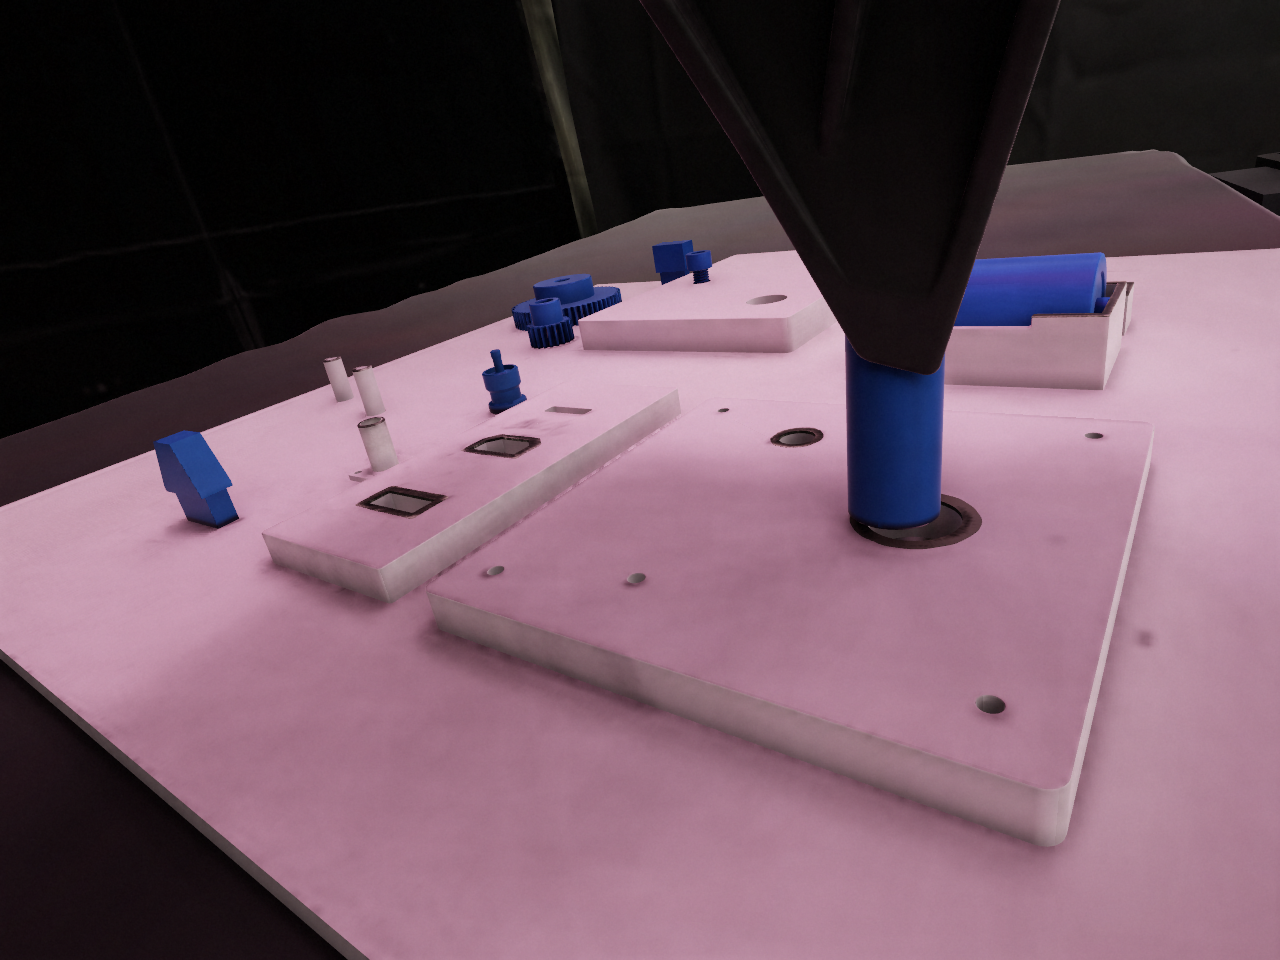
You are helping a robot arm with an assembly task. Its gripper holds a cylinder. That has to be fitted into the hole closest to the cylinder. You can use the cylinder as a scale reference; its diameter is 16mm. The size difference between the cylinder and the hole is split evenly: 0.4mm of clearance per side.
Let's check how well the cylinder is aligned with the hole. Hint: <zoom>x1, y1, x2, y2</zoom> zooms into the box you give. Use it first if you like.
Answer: <zoom>740, 270, 1040, 570</zoom>
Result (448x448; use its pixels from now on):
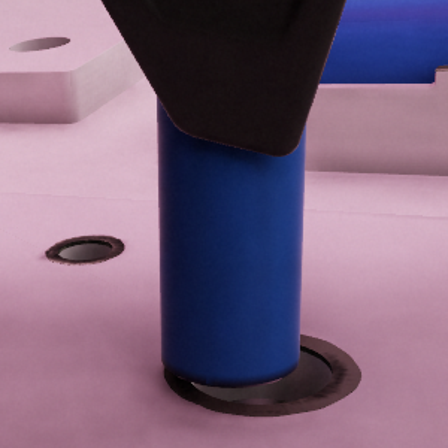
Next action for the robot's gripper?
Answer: Tilt the cylinder's upper end 4° toward the viewer, pivoting on its bottom. Move the cylinder 3.4 mm to the right and 2.1 mm away from the viewer. Then slide it straight in.
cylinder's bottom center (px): (228, 361)
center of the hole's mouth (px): (258, 370)
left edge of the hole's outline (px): (186, 370)
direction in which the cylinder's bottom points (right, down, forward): [0.11, 0.93, 0.35]
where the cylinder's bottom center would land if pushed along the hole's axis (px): (229, 378)
